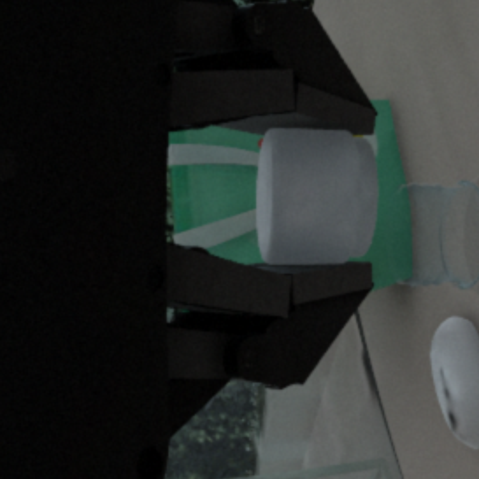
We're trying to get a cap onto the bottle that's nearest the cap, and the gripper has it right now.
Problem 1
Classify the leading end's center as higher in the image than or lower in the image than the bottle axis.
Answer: higher

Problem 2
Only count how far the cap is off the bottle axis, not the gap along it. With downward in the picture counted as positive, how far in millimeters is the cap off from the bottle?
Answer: -9 mm

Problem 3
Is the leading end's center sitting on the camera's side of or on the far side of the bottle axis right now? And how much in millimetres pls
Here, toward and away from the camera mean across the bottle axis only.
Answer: camera's side, 2 mm

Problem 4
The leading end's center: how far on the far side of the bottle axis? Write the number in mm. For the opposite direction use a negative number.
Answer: -2

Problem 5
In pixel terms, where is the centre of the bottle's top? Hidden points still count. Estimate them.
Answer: [407, 234]

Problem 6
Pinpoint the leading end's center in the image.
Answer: [361, 197]

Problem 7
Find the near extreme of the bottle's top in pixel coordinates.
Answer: [427, 236]

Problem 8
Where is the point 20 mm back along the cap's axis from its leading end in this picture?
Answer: [281, 196]

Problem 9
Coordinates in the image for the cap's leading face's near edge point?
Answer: [378, 195]

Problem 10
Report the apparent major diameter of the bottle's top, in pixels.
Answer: 104 px

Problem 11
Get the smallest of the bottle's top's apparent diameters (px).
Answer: 37 px

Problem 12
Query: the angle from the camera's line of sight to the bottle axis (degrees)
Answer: 69°

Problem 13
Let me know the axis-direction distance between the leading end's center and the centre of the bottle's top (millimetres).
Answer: 13 mm

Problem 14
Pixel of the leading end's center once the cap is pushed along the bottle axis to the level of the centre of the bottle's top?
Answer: [410, 198]
